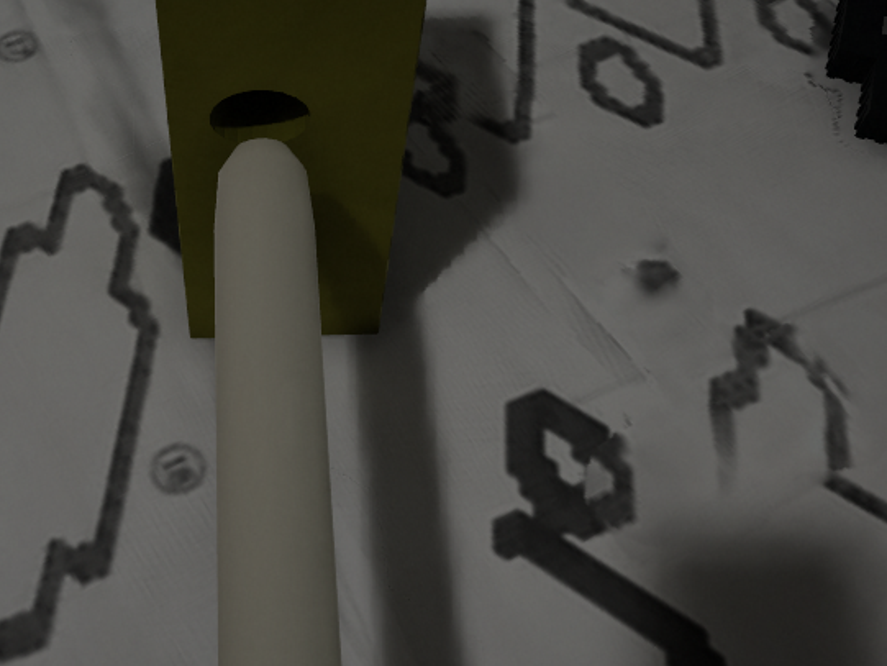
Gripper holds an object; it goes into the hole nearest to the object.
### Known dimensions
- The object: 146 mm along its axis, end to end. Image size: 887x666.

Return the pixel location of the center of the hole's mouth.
[260, 118]
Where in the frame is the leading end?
[261, 151]
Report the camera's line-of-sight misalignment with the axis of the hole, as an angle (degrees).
48°
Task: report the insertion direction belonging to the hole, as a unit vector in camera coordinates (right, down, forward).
[-0.03, -0.83, 0.56]
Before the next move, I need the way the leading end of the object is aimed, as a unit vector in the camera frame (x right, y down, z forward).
[-0.03, -0.82, 0.57]
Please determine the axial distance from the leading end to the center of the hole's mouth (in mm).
8.6 mm
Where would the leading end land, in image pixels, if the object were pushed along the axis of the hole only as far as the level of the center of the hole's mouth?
[259, 102]
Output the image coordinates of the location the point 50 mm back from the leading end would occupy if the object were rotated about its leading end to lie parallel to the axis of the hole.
[274, 514]
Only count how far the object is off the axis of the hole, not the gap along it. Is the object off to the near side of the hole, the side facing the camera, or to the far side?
near
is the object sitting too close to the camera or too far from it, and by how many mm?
too close to the camera, 3.2 mm
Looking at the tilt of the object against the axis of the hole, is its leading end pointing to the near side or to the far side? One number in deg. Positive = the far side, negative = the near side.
+1
